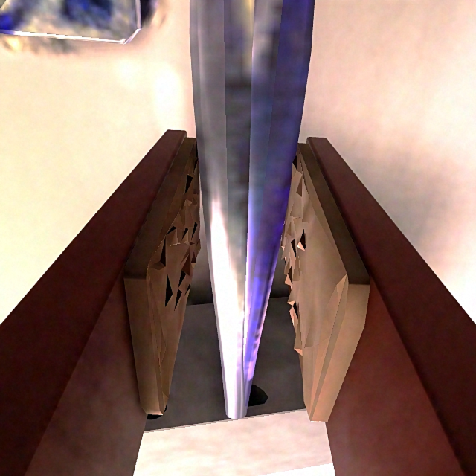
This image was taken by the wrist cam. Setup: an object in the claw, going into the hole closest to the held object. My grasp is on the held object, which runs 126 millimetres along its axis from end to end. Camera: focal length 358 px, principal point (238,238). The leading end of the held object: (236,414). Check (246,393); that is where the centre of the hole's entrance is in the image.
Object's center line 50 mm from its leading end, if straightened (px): (243,279)
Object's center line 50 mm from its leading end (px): (240,282)
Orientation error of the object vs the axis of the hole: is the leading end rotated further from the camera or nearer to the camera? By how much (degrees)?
Further, 1 degree
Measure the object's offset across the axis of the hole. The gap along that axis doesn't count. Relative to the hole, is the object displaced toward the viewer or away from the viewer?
Toward the viewer
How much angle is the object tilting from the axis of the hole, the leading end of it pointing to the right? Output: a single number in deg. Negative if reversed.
1
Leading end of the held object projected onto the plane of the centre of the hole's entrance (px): (236,417)
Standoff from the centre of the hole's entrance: 1.8 mm
